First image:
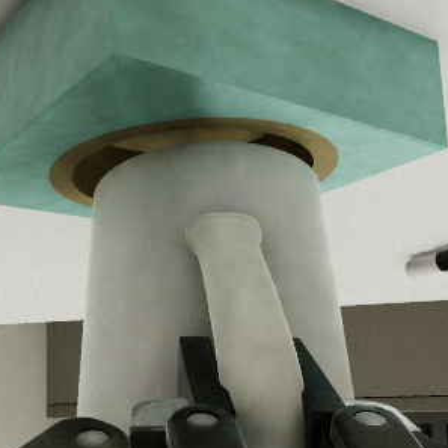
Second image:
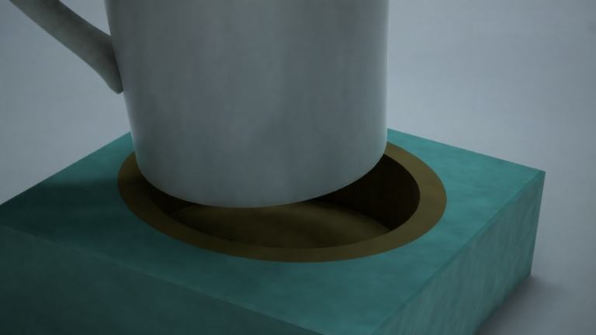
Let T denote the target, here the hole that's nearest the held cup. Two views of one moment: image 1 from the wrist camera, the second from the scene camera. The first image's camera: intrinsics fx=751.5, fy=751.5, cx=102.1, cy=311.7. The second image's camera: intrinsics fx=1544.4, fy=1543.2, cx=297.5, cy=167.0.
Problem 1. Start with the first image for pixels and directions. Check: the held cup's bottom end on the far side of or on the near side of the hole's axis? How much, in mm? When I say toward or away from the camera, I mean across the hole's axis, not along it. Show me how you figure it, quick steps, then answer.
The first image: leading end at (204, 195), hole at (190, 175)
The second image: leading end at (262, 149), hole at (282, 183)
Let g be the gap along the axis, d the offset away from the first image's camera, and s the offset to the right in the first image
s ≈ 4.0 mm
In the first image it looks 6.5 mm out along the axis: 0.95 g + 0.32 d = 6.5
In the second image it looks -6.4 mm across the axis (right is positive): 0.98 d - 0.21 s = -6.4
Solving: g = 8.8 mm, d = -5.7 mm
Final answer: near side, 5.7 mm
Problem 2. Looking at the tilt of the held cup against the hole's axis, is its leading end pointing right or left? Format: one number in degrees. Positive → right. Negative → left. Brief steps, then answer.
Leading end at (204, 195)
30 mm back along its center line: (207, 285)
If it were straight, that would be at (208, 289)
The difference has a component of 0.9 px left
At about 3.29 px/mm, that's 0.9 / 3.29 = 0.3 mm
Its tail end leans asin(0.3 / 30) = 1° that way, so its leading end points right
Final answer: 1
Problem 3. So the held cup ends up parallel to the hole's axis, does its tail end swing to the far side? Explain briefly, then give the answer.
If it were straight, the held cup would be seen about 73° from end-on
It's seen about 65° from end-on
Its tail end leans 73 - 65 = 8° to the near side, so its leading end points to the far side
Final answer: yes
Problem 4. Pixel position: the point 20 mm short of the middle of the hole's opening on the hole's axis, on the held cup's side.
(193, 235)
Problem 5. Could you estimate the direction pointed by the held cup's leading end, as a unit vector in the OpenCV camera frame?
[0.00, -0.96, 0.29]
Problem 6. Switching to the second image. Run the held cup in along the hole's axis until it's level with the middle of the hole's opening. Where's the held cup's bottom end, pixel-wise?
(260, 177)
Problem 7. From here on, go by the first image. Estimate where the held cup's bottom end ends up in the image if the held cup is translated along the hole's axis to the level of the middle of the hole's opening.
(202, 169)
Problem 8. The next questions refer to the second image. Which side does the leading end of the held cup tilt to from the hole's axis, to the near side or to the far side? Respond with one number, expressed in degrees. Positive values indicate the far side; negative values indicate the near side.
2
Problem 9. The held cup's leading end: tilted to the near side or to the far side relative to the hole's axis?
far side
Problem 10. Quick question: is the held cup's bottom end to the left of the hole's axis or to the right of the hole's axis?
left
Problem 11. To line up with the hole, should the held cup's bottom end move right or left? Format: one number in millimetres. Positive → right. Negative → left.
6.4
